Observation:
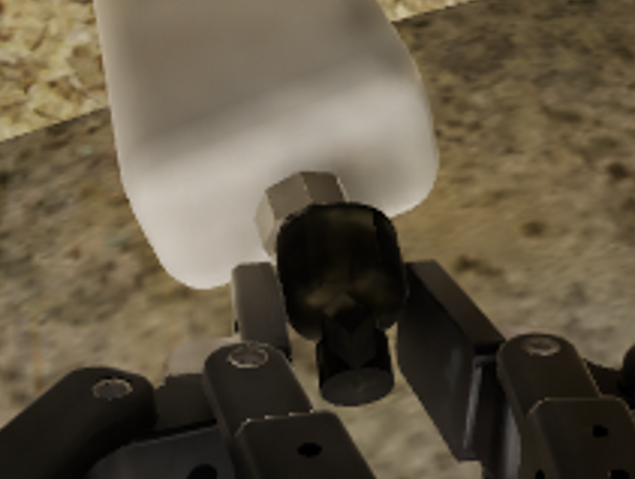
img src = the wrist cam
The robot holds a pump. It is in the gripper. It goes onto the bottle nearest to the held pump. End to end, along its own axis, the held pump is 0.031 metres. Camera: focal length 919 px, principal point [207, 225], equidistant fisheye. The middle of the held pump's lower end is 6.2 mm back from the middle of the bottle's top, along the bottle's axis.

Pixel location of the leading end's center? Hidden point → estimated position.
[336, 243]
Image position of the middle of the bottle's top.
[312, 238]
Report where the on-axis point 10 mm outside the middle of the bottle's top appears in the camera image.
[326, 277]
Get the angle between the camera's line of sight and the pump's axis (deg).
56
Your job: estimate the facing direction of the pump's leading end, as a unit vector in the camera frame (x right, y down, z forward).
[-0.05, -0.81, 0.58]
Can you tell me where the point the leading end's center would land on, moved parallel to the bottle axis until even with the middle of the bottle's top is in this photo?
[327, 219]
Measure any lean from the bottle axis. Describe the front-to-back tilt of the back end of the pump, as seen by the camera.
Leaning away from the camera
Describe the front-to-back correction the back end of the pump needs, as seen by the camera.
Leaning toward the camera
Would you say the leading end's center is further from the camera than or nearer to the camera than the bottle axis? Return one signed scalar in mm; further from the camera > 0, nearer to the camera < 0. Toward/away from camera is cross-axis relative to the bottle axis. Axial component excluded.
-3.9
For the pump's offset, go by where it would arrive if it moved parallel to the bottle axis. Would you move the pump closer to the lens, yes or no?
No
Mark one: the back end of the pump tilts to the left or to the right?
left
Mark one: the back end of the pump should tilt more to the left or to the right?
right
